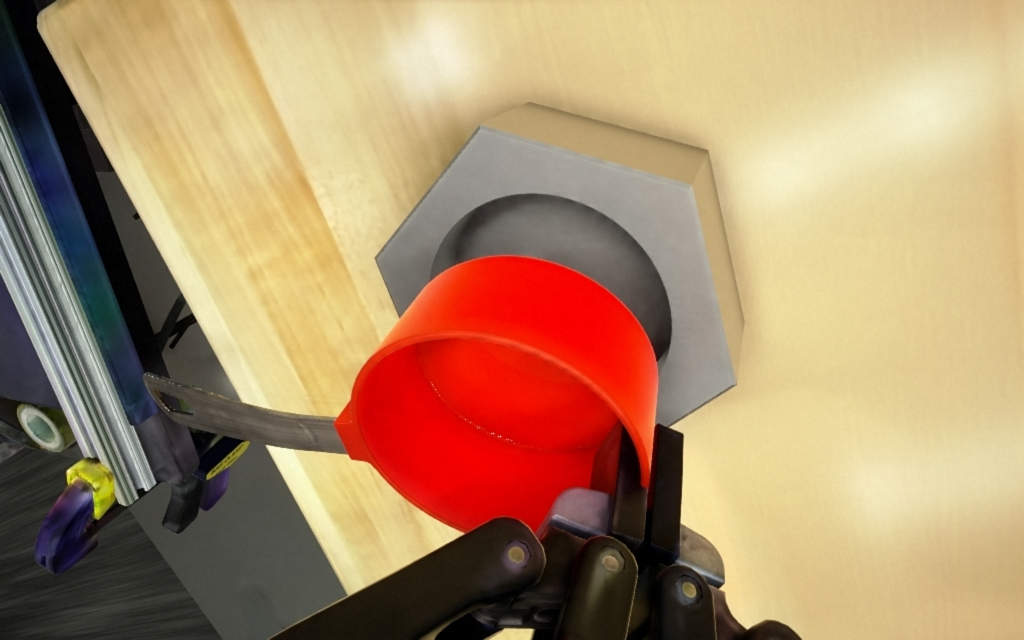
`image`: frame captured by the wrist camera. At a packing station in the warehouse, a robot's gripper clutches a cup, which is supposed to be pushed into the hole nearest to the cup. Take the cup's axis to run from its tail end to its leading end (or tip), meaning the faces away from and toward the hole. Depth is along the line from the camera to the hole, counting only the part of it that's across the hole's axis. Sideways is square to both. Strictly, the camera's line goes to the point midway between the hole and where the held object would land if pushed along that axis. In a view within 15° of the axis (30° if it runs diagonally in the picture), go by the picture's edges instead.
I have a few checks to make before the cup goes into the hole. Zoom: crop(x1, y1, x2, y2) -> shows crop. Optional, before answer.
crop(340, 80, 770, 510)
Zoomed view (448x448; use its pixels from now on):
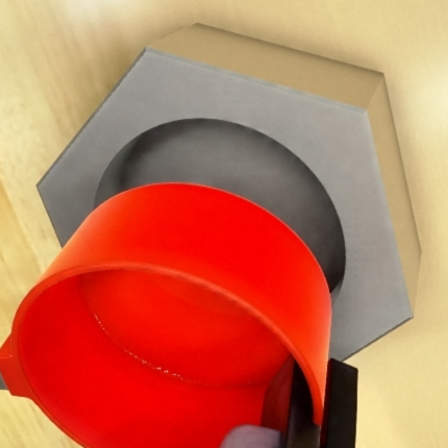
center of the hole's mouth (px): (211, 248)
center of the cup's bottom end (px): (197, 292)
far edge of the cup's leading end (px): (146, 360)
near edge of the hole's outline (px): (282, 144)
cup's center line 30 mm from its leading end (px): (164, 375)
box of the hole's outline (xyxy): [93, 118, 345, 358]
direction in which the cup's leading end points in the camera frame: [0.28, -0.59, 0.75]
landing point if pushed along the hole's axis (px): (210, 272)

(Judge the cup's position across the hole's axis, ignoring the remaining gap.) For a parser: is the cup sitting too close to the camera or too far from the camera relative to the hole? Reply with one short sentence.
It is too far from the camera.

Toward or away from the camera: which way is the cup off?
Away from the camera

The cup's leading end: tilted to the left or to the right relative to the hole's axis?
left

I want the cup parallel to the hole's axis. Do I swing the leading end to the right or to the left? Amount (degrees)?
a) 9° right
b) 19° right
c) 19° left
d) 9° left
a

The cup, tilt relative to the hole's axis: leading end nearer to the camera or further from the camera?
nearer

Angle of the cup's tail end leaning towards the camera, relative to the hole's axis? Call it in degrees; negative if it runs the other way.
-7
